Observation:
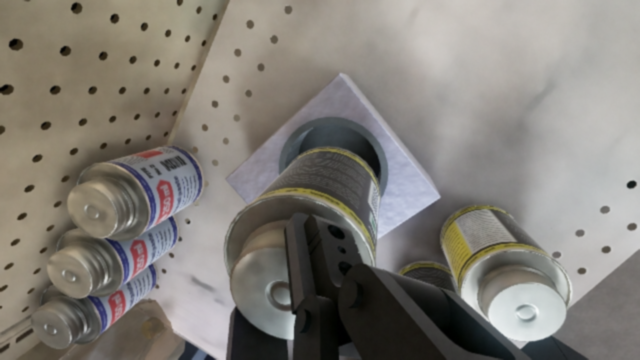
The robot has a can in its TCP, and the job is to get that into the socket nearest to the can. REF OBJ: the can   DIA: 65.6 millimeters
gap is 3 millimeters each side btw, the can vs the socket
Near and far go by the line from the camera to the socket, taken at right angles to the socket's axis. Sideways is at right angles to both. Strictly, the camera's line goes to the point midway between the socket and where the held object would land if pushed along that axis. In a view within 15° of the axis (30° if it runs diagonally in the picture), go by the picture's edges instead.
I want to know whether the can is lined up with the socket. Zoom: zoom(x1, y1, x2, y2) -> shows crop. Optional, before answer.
zoom(180, 40, 450, 310)
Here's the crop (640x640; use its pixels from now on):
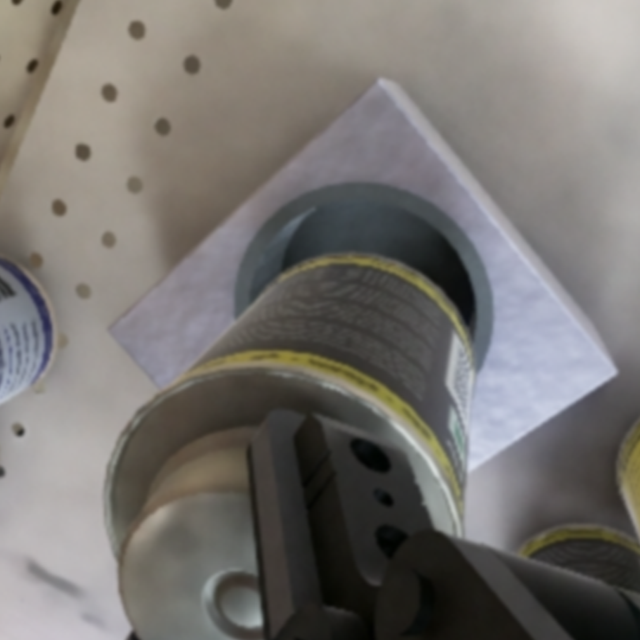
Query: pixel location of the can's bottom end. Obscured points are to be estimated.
(355, 368)
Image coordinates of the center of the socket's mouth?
(359, 315)
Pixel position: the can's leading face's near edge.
(411, 266)
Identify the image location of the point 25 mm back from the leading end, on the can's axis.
(337, 406)
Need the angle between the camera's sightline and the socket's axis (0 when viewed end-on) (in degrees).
18
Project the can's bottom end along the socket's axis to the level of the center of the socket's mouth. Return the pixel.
(370, 336)
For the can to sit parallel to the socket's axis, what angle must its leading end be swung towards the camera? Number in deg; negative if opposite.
-3
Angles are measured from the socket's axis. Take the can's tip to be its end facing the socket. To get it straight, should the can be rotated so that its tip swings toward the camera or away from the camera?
Away from the camera
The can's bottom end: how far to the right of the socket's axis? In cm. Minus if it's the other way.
0.62
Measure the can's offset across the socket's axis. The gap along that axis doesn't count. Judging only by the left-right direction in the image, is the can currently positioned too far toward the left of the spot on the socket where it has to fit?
No
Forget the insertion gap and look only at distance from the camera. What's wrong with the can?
Too far from the camera.
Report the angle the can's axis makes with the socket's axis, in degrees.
3
